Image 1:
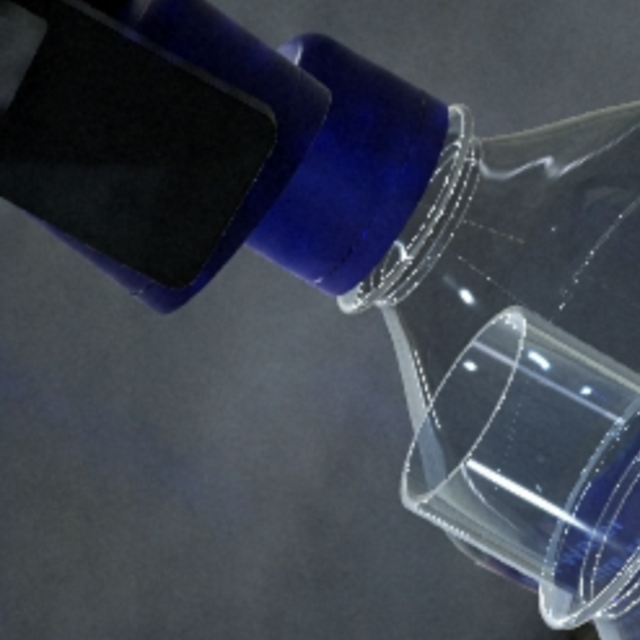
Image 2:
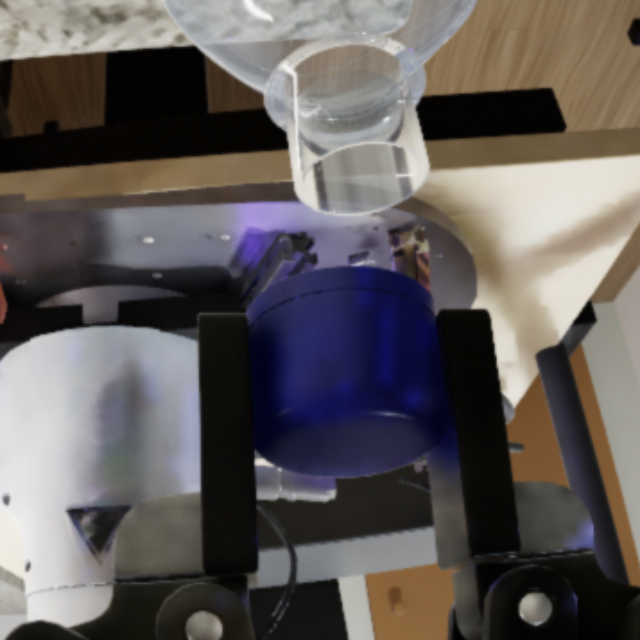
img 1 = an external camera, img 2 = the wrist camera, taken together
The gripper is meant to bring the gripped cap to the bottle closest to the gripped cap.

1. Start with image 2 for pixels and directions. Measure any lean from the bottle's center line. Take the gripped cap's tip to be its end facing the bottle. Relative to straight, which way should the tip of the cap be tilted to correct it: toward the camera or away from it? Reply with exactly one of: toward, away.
toward

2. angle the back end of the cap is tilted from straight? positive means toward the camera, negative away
+7°

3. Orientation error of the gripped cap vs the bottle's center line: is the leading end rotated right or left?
Right

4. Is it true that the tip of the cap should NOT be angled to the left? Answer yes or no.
no

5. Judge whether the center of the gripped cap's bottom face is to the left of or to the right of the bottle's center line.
Left

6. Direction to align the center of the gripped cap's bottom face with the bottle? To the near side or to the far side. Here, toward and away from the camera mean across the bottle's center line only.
Far side
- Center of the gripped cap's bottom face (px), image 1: [245, 202]
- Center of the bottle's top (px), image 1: [464, 406]
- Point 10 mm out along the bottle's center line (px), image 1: [386, 362]
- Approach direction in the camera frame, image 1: [0.81, 0.48, 0.33]
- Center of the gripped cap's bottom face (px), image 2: [340, 319]
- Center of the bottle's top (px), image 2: [362, 178]
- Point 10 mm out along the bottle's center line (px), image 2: [371, 224]
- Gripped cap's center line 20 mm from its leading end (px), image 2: [351, 435]
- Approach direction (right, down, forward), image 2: [-0.15, -0.82, 0.55]
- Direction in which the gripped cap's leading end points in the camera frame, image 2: [-0.08, -0.76, 0.64]
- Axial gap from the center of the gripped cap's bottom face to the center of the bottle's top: 30 mm
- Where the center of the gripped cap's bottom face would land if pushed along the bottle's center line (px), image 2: [315, 162]
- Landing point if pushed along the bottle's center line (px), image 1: [480, 338]

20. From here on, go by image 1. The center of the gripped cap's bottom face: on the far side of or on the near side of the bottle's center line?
Far side

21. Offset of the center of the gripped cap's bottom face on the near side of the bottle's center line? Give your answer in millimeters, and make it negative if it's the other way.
-8
